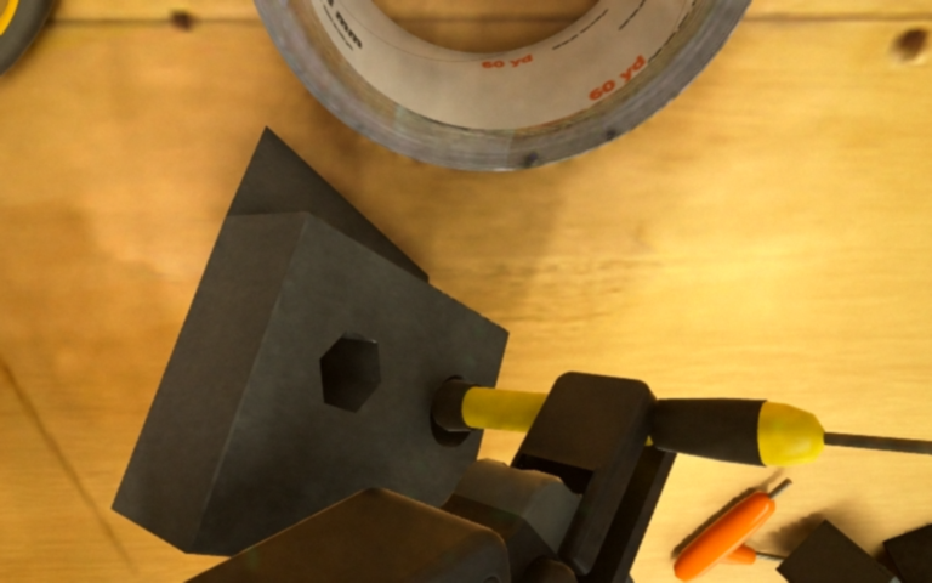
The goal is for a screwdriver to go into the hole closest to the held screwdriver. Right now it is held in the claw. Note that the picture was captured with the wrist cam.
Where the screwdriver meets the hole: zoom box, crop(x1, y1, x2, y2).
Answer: crop(380, 320, 540, 480)
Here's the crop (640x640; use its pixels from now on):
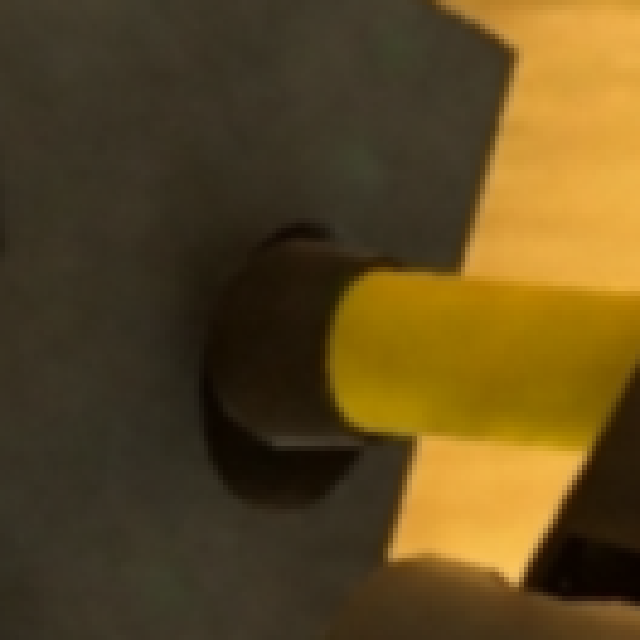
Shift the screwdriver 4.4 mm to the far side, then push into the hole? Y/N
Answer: No. Swing the screwdriver's back end 5° toward the bottom of the picture, pivoting on its leading end. Then make that move, and slide it straight in.
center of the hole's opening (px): [299, 367]
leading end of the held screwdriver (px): [266, 340]
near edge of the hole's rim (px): [204, 347]
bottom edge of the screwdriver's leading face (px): [252, 438]
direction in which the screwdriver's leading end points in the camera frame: [-0.78, 0.04, 0.63]
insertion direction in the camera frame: [-0.77, -0.04, 0.64]
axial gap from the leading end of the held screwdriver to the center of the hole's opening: 0.6 mm
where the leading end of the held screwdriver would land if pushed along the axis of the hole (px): [259, 338]
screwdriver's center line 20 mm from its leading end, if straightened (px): [526, 392]
